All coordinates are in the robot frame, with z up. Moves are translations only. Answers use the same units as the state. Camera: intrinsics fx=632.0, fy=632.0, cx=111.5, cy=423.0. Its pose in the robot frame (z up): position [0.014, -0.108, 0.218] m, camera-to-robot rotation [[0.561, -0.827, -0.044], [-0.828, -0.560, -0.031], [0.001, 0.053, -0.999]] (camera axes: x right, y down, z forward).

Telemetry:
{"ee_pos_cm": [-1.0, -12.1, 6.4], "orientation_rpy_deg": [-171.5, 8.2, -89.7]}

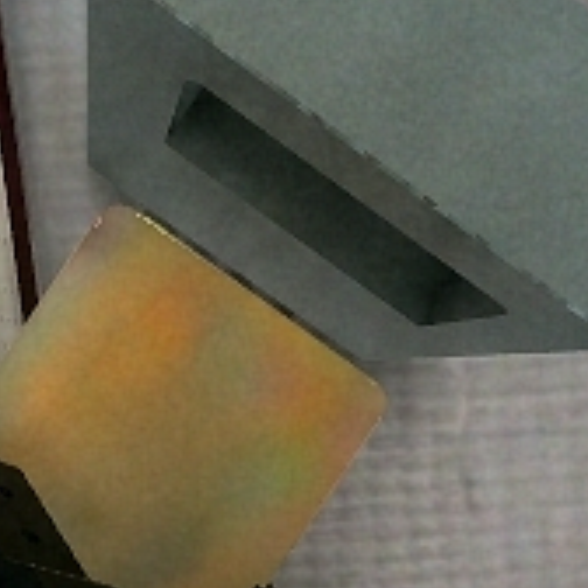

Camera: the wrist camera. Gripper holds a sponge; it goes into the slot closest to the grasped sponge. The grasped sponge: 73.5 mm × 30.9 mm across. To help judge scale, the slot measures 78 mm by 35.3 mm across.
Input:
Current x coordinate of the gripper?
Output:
-1.0
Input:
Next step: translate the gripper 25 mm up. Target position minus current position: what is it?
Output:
[0.0, 0.0, 2.5]
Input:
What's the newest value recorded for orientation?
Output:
[-171.5, 8.2, -89.7]
